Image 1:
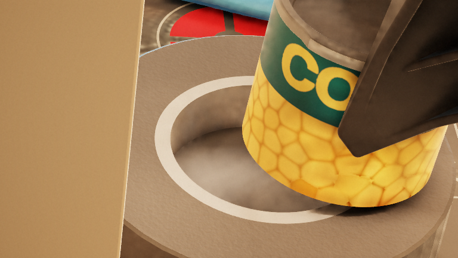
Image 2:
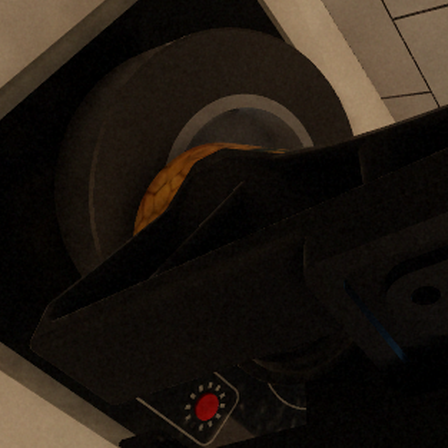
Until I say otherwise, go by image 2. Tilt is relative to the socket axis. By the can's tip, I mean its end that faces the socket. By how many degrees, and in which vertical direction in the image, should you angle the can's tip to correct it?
4.7° down

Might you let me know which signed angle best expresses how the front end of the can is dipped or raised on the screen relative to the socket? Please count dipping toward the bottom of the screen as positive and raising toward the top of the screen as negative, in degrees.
-4.7°

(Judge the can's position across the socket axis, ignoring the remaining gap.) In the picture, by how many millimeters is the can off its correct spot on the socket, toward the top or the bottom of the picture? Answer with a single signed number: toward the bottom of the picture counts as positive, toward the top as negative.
+16.7 mm

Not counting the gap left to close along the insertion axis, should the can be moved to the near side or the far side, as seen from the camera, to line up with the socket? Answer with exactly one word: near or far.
far

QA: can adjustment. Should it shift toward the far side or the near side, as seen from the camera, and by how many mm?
Far side, 15.2 mm
